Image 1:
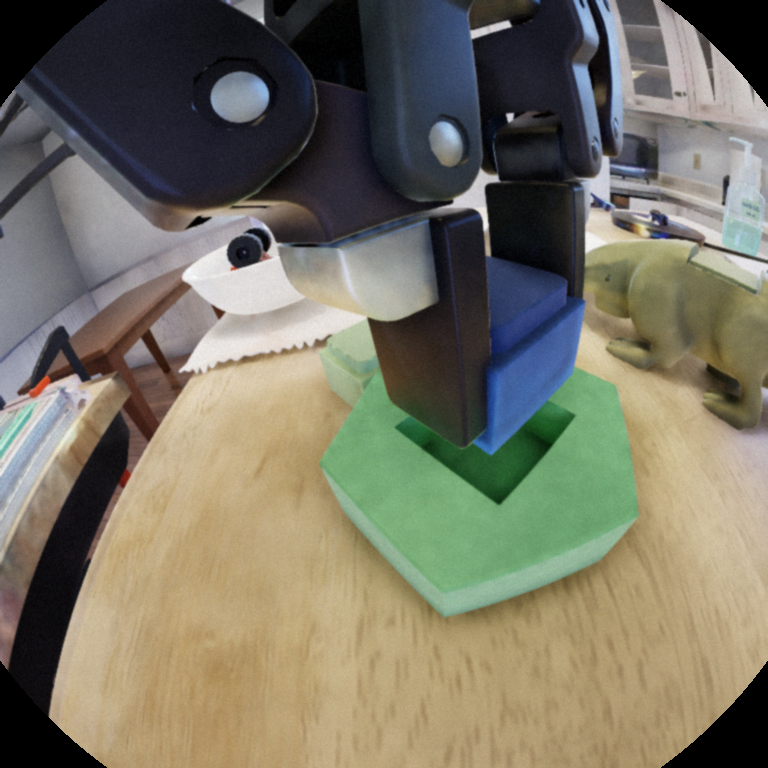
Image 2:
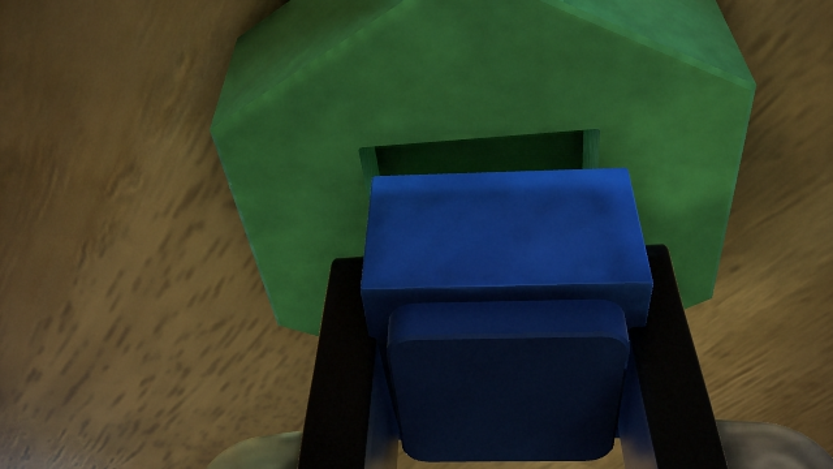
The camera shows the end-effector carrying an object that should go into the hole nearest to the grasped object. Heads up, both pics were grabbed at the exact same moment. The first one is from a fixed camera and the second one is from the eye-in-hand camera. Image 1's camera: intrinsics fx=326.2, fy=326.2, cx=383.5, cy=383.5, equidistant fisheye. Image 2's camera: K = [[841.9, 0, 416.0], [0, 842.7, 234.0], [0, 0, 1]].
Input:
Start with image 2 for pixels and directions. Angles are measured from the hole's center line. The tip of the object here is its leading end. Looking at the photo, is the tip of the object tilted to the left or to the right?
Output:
To the right.
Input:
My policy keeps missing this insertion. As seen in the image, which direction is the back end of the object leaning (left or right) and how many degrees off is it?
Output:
Left, 2 degrees
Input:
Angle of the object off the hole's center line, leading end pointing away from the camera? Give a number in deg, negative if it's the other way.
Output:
-1
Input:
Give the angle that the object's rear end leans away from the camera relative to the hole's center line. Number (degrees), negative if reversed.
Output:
1
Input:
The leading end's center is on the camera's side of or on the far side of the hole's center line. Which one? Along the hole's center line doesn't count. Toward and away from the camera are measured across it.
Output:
Camera's side
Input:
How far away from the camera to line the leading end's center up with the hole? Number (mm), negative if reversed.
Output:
4
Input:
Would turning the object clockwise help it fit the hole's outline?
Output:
No.
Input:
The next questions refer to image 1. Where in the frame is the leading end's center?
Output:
[482, 378]
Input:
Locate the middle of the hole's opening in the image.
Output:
[488, 422]
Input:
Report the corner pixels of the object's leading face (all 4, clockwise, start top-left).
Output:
[387, 382], [474, 328], [573, 373], [490, 456]
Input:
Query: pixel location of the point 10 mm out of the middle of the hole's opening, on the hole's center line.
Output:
[490, 390]
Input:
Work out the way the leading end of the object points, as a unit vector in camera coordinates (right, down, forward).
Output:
[0.18, 0.76, 0.62]
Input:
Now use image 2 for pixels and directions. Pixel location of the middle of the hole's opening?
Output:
[484, 224]
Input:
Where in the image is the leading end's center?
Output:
[499, 257]
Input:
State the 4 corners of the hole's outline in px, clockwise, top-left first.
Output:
[358, 147], [600, 128], [591, 289], [388, 302]
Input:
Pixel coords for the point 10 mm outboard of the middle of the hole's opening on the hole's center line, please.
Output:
[487, 273]
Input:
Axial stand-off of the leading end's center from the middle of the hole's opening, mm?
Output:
11 mm
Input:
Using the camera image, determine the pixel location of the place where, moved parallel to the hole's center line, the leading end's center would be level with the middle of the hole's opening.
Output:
[495, 205]
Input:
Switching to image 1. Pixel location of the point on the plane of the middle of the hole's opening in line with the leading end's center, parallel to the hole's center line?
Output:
[481, 411]
